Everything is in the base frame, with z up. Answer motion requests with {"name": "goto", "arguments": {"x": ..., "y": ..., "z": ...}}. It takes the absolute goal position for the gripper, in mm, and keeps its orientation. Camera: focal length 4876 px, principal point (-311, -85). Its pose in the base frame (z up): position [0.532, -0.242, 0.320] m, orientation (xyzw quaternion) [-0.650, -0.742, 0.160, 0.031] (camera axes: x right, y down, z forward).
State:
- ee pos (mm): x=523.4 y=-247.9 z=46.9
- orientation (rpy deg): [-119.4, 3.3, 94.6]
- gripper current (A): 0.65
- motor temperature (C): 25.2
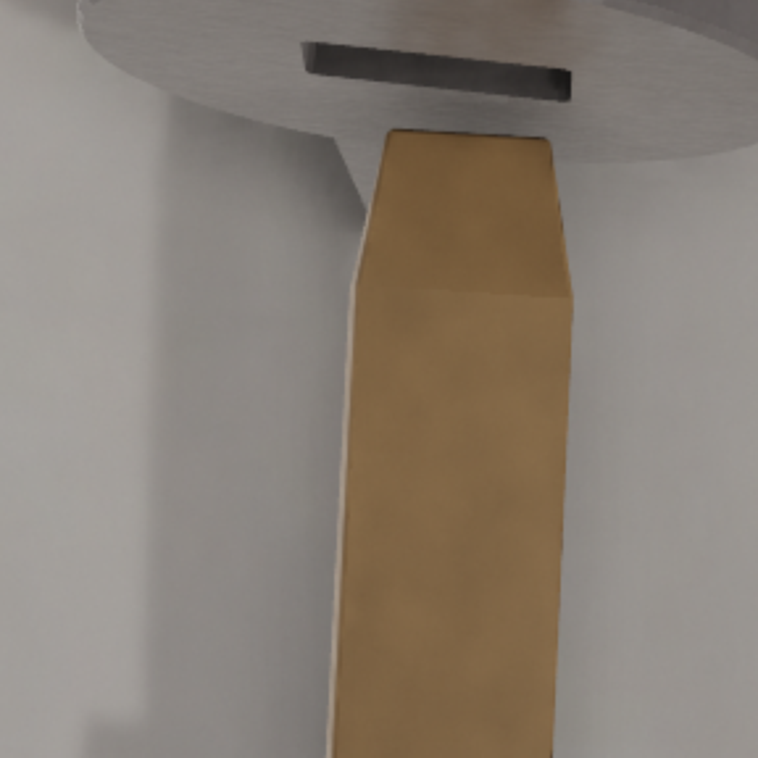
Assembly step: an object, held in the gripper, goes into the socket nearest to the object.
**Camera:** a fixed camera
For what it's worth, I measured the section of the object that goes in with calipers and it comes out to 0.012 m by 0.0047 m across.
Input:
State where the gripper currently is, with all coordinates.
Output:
x=523.4 y=-247.9 z=46.9

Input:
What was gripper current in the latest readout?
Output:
0.65 A
